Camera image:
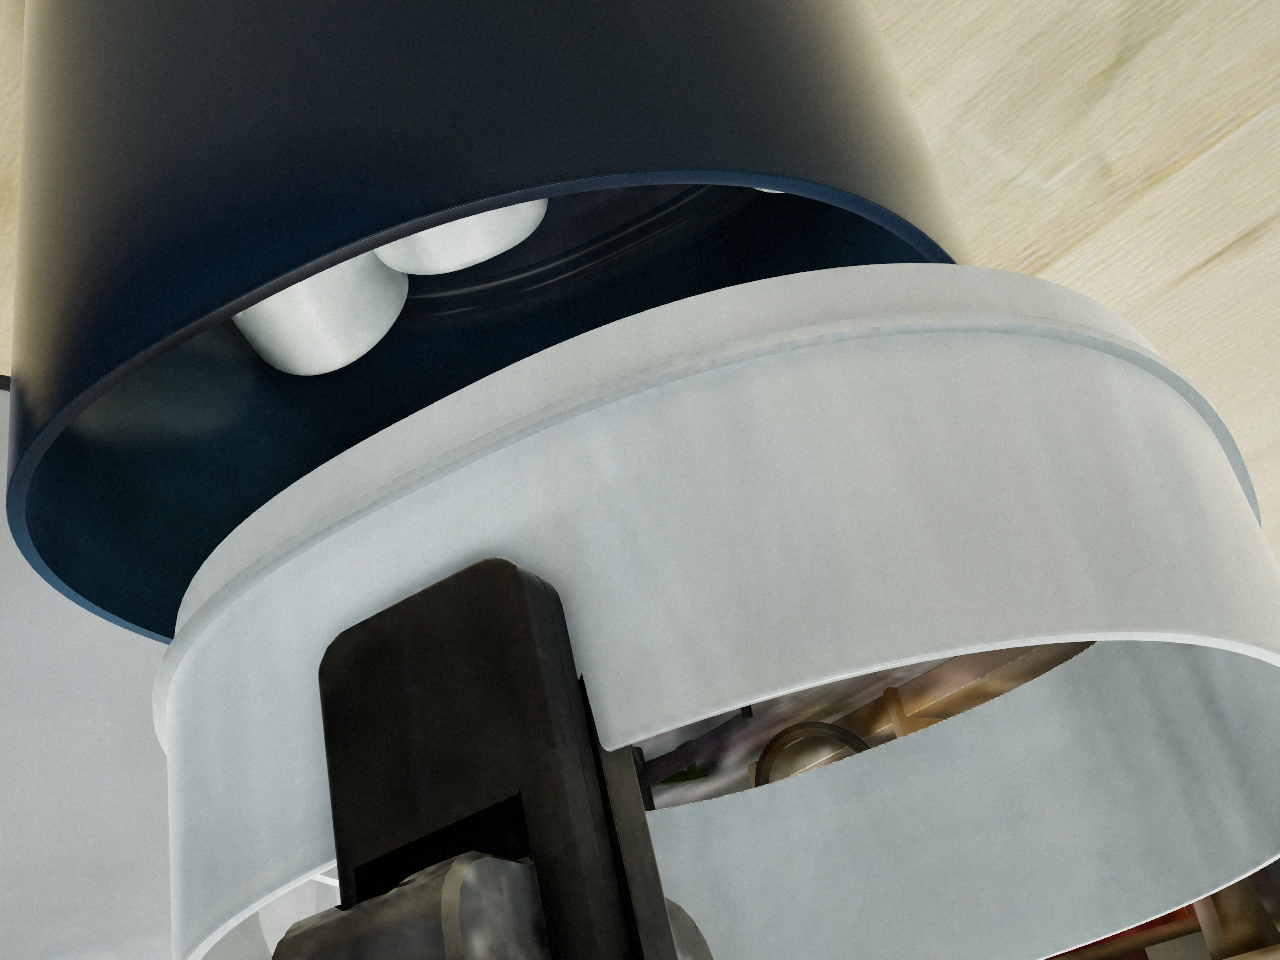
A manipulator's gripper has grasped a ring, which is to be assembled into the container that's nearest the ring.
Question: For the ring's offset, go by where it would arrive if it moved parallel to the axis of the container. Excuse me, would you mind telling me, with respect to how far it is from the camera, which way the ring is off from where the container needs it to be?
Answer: Too near the camera
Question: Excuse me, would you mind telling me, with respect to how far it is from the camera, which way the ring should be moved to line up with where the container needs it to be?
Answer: Farther from the camera
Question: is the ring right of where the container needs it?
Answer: yes
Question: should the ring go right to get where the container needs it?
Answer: no
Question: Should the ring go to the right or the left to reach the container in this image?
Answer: The left
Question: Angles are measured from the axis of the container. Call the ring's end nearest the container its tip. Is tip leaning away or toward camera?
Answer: away
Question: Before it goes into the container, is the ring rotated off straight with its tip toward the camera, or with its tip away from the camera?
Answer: It's rotated with its tip away from the camera.
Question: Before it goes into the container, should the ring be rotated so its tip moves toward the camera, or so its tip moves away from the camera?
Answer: It should be rotated so its tip moves toward the camera.
